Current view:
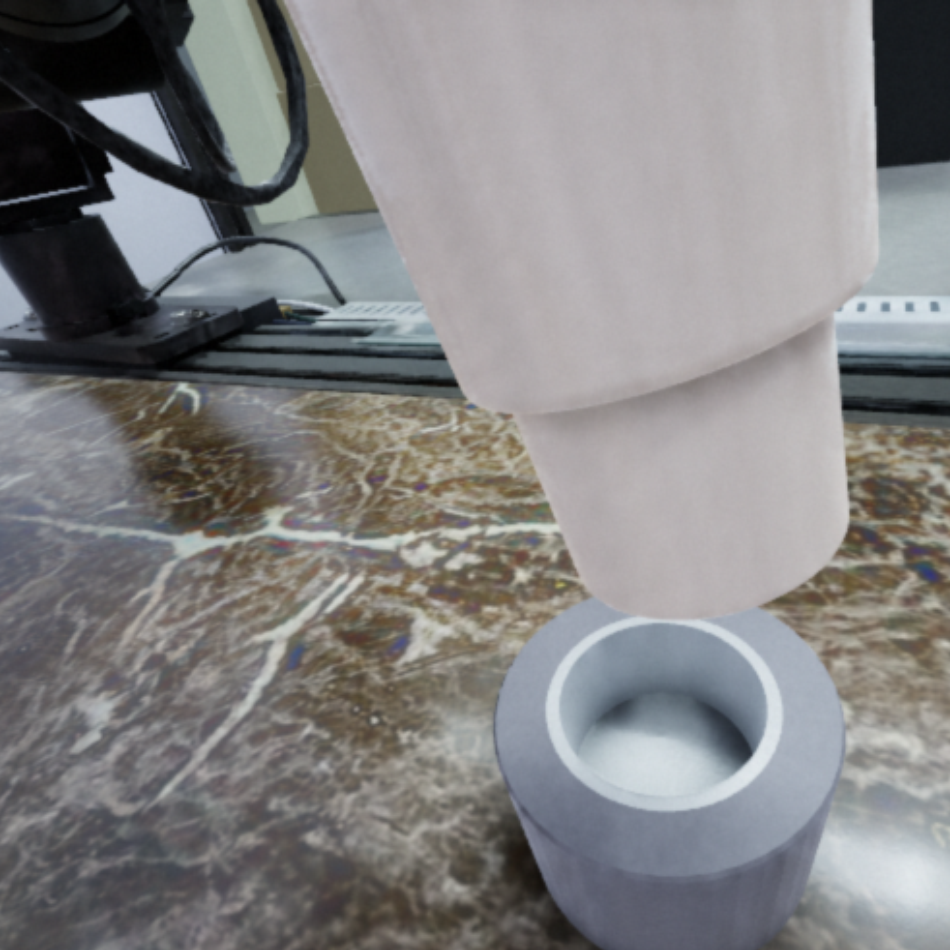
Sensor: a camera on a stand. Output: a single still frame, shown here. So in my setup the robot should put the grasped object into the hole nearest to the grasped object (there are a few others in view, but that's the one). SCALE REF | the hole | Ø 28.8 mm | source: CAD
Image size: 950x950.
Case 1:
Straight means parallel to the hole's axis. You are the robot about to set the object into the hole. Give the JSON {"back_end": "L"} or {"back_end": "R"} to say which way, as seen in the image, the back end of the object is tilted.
{"back_end": "L"}
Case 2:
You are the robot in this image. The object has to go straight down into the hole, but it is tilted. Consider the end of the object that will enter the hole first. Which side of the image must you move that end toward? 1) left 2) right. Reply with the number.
1
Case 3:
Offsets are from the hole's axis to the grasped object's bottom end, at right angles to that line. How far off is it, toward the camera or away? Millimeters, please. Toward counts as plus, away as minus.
+5 mm
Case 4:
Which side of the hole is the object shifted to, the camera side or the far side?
The camera side, 5 mm.
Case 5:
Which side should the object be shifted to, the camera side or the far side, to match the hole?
The far side, 5 mm.
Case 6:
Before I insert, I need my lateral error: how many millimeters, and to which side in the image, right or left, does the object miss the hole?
5 mm, right
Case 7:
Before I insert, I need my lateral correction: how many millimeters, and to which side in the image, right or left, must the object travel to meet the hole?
5 mm, left
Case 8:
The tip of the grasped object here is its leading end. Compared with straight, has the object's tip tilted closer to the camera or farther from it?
Closer to the camera.
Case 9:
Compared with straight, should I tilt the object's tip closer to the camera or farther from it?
Farther from the camera.
